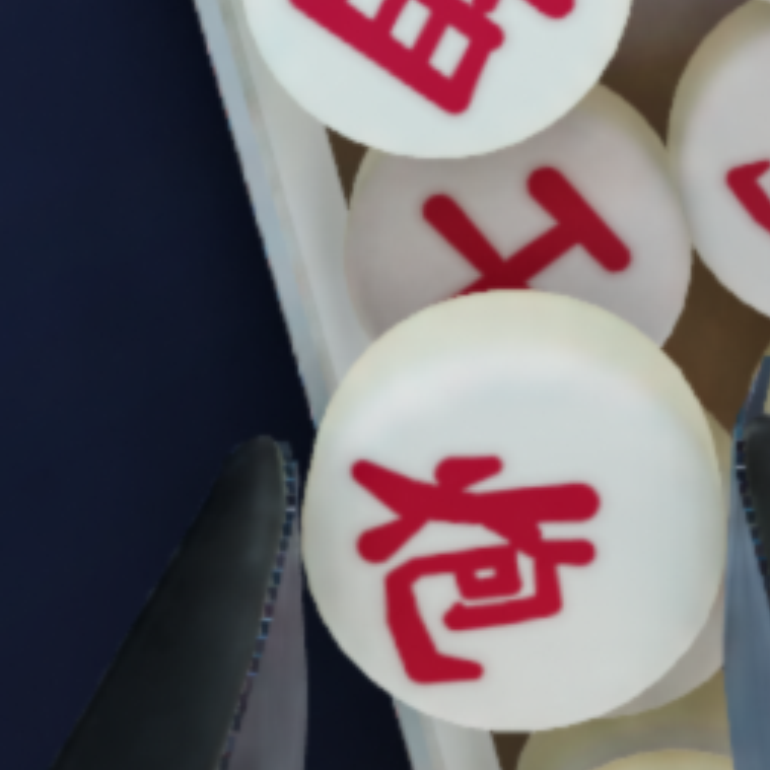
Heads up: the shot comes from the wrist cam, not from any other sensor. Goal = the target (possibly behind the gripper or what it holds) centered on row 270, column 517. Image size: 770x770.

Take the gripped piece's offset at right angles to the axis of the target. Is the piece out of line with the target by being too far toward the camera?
No
